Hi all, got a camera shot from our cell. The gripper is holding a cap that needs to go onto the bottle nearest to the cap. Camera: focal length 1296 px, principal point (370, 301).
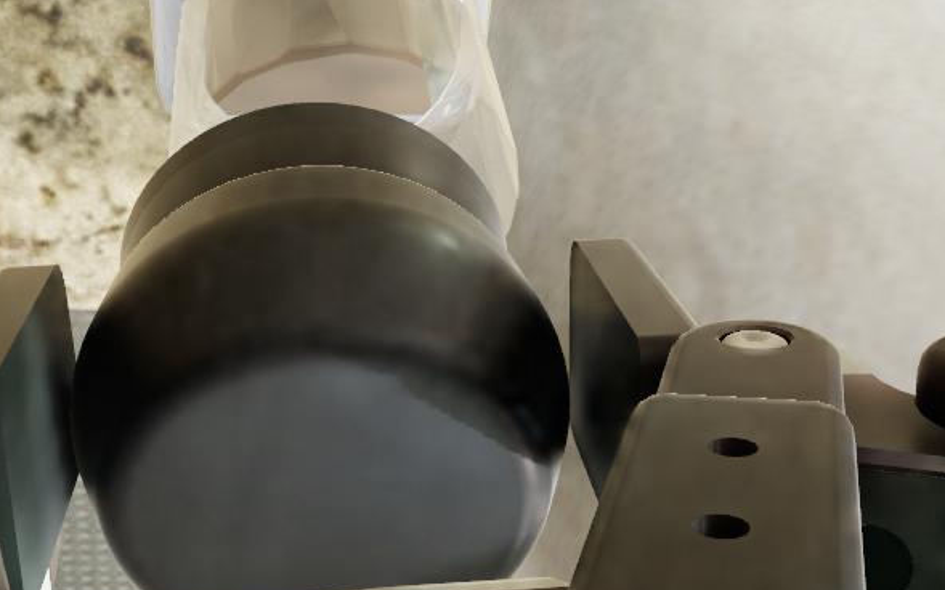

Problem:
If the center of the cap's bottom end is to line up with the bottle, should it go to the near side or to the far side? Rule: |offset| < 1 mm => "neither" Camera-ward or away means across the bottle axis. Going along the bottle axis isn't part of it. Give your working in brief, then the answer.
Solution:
Leading end at (315, 275), bottle at (344, 207)
Gap along the axis ≈ 5.5 mm
Pushed straight on, it lands at (313, 248)
Its miss has a component of 37.9 px to the far side
Scale that way ≈ 6.36 px/mm
Offset = 37.9 / 6.36 = 6.0 mm
Answer: near side

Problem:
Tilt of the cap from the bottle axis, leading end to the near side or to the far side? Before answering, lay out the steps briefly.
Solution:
If it were straight, the cap would be seen about 39° from end-on
It's seen about 34° from end-on
Its back end leans 39 - 34 = 5° to the near side, so its leading end points to the far side
Answer: far side

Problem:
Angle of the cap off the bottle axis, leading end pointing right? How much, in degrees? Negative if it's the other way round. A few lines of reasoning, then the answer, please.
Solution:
Leading end at (315, 275)
30 mm back along its center line: (323, 434)
If it were straight, that would be at (326, 453)
The difference has a component of 1.5 px left
At about 9.5 px/mm, that's 1.5 / 9.5 = 0.2 mm
Its back end leans asin(0.2 / 30) = 0° that way
Answer: 0

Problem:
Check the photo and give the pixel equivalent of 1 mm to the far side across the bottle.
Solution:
6.5

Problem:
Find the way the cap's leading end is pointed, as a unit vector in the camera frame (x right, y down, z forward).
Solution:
[-0.06, -0.57, 0.82]
